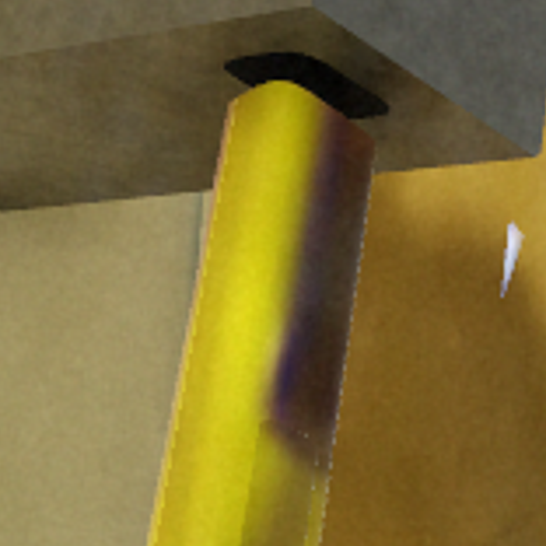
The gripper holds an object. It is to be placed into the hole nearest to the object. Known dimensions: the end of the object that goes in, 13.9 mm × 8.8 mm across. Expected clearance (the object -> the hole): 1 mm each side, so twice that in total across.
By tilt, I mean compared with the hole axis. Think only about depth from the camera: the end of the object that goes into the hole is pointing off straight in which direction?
Away from the camera
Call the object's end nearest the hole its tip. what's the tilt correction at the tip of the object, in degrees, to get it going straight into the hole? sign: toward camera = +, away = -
+15.1°
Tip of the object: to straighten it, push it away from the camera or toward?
Toward
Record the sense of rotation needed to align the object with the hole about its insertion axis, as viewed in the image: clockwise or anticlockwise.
clockwise
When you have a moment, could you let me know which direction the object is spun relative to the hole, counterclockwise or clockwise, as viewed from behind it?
Counterclockwise
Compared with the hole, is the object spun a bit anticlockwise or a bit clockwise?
anticlockwise
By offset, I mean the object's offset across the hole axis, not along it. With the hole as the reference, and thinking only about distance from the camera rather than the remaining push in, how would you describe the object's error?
Further from the camera than the target
